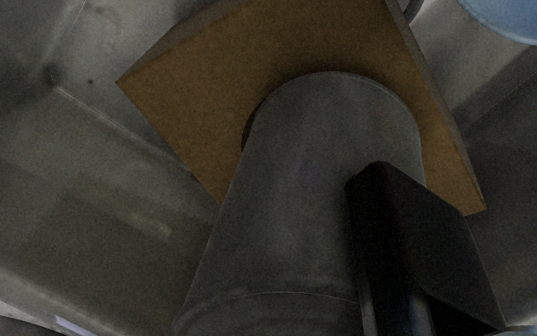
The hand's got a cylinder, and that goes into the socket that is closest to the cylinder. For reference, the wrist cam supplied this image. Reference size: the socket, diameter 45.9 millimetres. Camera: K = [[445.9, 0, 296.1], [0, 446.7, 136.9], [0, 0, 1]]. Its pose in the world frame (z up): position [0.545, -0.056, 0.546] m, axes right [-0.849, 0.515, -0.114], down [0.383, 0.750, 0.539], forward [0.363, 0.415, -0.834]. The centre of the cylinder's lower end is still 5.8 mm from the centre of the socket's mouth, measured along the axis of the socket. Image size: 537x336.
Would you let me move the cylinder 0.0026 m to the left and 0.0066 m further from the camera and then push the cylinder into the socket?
Yes. It's already straight, so go ahead.
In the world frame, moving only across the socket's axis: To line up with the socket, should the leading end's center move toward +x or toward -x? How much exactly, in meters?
+x, 0.0058 m
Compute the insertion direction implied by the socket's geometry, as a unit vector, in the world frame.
[0.00, 0.00, -1.00]
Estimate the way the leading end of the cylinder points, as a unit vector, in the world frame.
[-0.01, 0.01, -1.00]
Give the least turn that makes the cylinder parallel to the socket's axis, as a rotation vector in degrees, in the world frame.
[0, -1, 0]
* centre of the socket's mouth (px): (322, 155)
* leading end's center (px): (333, 148)
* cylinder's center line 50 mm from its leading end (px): (314, 320)
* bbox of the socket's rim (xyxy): [241, 79, 407, 217]
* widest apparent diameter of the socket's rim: 167 px
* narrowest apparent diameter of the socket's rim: 136 px
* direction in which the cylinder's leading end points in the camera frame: [0.13, -0.54, 0.83]
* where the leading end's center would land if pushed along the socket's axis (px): (334, 136)
